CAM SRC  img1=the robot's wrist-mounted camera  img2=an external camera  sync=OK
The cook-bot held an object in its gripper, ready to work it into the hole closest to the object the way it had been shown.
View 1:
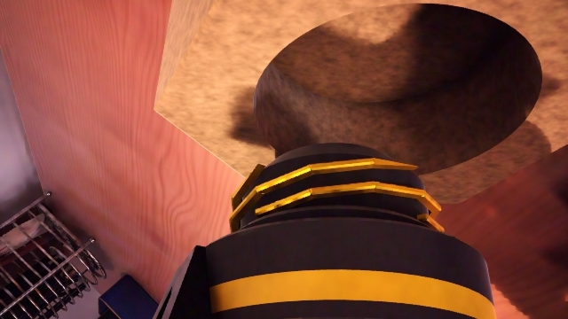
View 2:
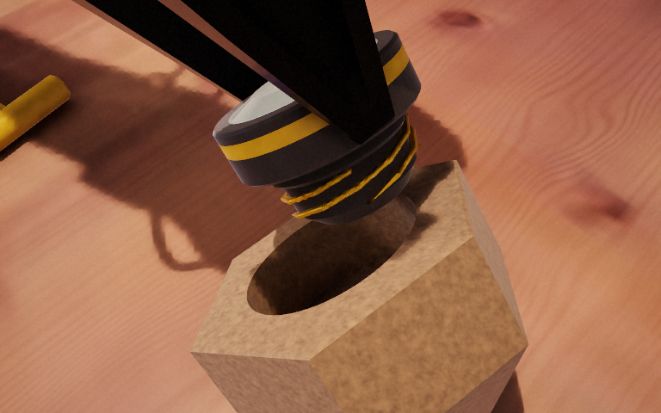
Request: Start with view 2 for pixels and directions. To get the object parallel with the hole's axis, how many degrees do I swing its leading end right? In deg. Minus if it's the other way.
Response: 1
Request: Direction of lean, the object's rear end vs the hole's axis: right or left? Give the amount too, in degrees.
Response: Right, 1 degree
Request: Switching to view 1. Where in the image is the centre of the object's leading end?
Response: [332, 179]
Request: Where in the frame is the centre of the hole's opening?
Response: [391, 110]
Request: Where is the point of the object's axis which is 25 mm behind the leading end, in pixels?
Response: [335, 303]
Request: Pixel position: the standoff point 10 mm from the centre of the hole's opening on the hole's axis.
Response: [397, 155]
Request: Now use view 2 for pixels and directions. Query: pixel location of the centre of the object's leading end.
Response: [364, 195]
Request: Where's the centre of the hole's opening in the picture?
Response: [329, 249]
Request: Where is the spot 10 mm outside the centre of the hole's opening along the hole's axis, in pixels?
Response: [311, 220]
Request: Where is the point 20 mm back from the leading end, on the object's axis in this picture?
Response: [329, 131]
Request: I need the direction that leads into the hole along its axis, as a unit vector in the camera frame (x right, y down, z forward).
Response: [0.48, 0.81, 0.34]
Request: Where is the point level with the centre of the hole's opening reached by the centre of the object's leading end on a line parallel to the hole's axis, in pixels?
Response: [378, 220]
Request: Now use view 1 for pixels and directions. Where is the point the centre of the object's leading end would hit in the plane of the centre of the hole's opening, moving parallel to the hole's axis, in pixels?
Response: [330, 143]
